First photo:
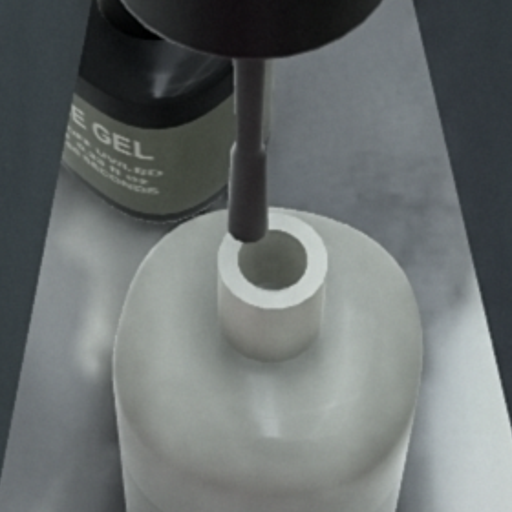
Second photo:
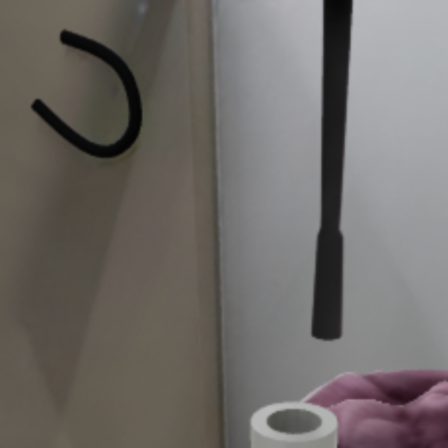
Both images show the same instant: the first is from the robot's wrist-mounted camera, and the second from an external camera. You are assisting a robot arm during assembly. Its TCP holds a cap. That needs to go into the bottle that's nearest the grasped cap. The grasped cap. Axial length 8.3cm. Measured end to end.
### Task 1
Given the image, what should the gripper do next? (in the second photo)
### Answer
Shift the cap 3.9 mm left and 1.4 mm to the near side. Then guide it straight in.
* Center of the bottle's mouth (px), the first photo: (272, 259)
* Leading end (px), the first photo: (247, 225)
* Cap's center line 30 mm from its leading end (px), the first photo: (250, 20)
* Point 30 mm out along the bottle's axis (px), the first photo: (281, 75)
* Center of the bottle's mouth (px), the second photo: (294, 421)
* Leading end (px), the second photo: (326, 334)
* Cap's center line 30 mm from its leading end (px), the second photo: (335, 68)
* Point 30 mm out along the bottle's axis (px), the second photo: (296, 178)
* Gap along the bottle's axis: 11.2 mm
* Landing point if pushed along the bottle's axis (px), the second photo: (324, 416)
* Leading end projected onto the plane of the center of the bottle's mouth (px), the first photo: (246, 287)
